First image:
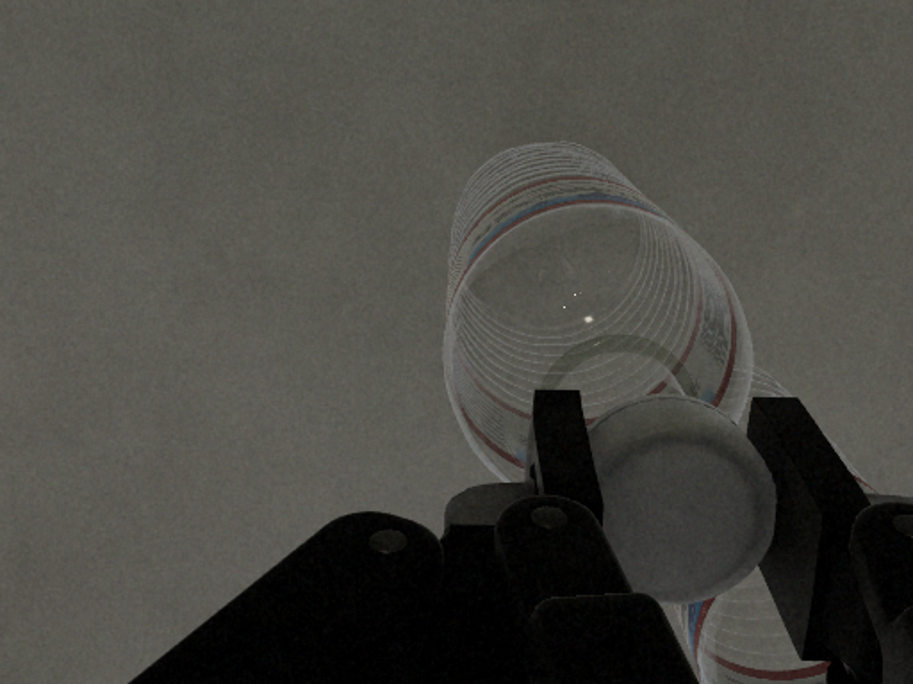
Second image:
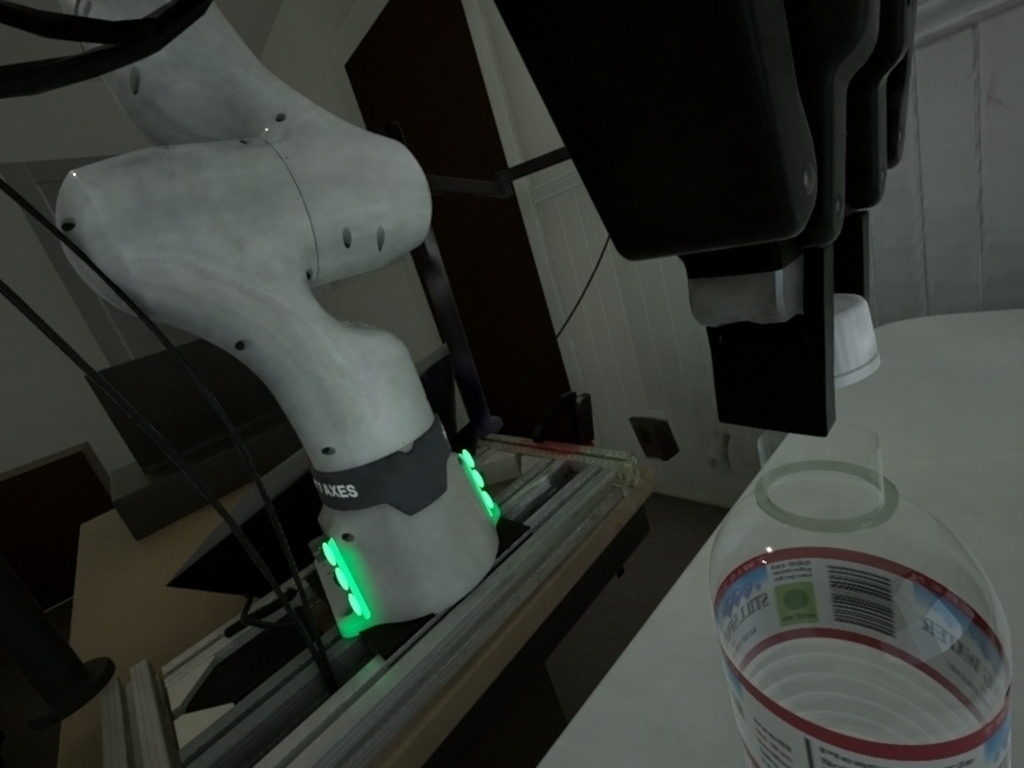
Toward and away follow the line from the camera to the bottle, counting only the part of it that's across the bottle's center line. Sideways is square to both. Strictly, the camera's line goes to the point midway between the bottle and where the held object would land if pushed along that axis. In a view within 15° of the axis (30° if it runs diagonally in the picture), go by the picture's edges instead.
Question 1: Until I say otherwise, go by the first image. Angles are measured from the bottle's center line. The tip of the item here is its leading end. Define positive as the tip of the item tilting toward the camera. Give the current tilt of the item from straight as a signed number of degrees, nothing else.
-4
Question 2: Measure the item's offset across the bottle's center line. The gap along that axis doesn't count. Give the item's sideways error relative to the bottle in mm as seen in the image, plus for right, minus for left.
+2.4 mm
